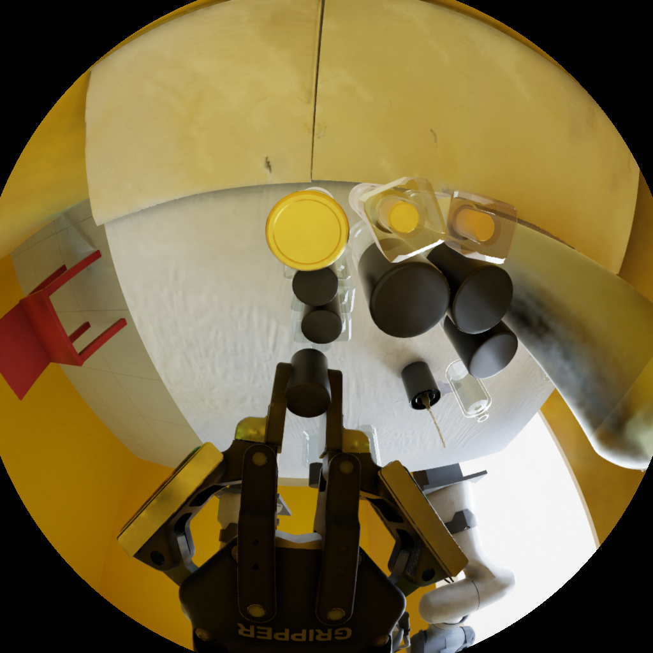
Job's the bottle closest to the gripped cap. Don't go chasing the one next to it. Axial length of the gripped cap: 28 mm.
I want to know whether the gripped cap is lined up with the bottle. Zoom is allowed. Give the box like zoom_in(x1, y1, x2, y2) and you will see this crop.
zoom_in(210, 300, 360, 450)
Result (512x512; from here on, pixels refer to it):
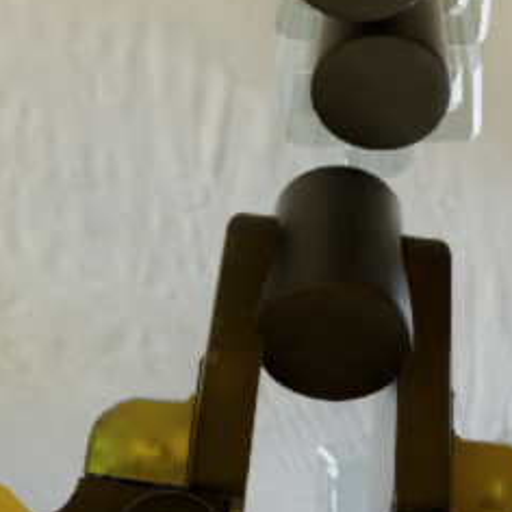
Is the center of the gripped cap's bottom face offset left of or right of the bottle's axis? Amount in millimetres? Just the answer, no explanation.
6 mm left
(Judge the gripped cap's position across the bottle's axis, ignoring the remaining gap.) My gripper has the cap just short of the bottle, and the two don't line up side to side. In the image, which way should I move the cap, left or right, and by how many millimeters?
Right, 6 mm
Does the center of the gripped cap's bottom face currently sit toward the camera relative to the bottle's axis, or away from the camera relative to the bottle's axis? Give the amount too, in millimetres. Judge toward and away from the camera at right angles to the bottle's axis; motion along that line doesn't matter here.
1 mm toward
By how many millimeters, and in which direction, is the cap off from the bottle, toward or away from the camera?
1 mm toward the camera
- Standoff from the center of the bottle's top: 18 mm
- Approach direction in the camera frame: [-0.01, -0.56, 0.83]
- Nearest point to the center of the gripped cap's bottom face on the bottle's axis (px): [378, 227]
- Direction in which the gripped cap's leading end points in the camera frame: [-0.04, -0.41, 0.91]
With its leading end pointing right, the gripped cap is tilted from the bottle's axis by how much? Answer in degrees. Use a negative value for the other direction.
-1
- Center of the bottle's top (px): [379, 150]
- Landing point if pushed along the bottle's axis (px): [343, 145]
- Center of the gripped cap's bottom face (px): [338, 222]
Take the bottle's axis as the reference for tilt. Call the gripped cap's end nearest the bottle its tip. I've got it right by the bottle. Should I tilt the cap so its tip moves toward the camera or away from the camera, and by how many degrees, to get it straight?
Tip toward the camera, 10°
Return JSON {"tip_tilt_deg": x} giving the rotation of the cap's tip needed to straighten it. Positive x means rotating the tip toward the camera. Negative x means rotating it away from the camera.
{"tip_tilt_deg": 10}
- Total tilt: 10°
